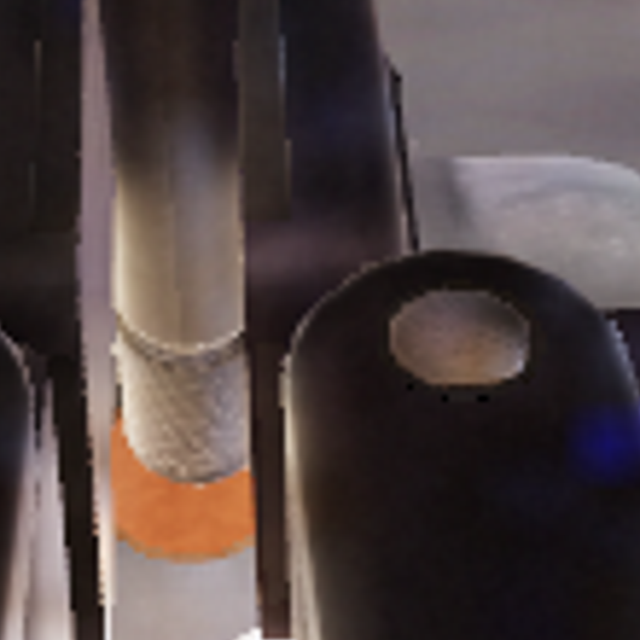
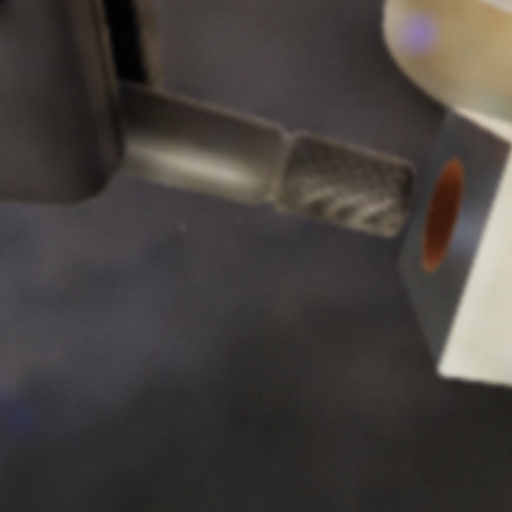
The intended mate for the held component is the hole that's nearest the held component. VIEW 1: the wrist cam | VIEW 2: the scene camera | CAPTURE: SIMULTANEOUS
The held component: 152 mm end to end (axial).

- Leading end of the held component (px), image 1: (196, 432)
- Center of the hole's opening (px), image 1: (193, 468)
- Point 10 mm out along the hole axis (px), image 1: (185, 382)
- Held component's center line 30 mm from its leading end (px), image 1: (178, 132)
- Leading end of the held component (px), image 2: (405, 200)
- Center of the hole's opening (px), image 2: (441, 213)
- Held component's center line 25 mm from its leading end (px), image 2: (172, 139)
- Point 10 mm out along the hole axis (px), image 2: (359, 193)
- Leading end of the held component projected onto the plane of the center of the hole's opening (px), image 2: (442, 209)
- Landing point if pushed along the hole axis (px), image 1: (200, 471)
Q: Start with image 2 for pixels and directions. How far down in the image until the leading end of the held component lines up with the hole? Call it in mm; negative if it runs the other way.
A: 0
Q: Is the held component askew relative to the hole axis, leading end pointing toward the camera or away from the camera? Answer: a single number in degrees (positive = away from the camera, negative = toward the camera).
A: -1
